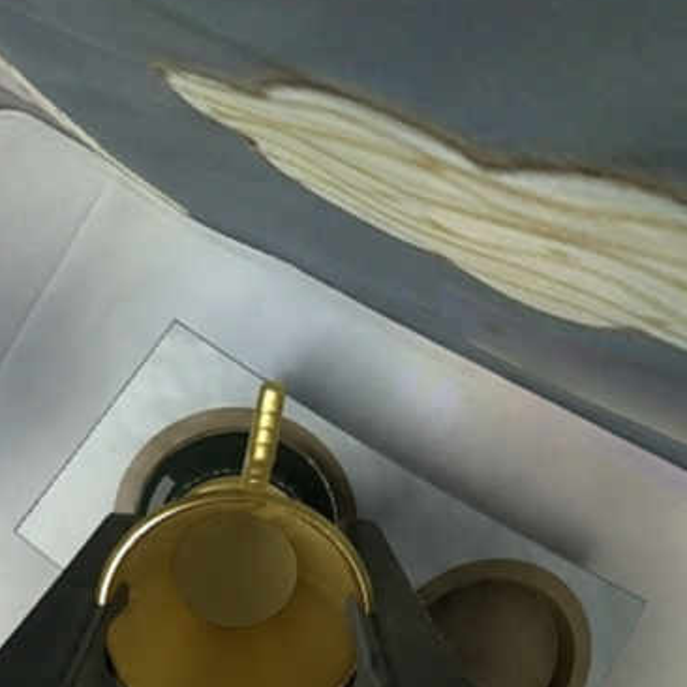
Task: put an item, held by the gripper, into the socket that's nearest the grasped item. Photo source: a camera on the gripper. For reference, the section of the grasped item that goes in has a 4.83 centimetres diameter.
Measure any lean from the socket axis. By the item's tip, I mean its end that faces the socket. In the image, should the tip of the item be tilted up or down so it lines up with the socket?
down
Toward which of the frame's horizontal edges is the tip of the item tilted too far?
Toward the top edge
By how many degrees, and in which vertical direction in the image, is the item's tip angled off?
4° up
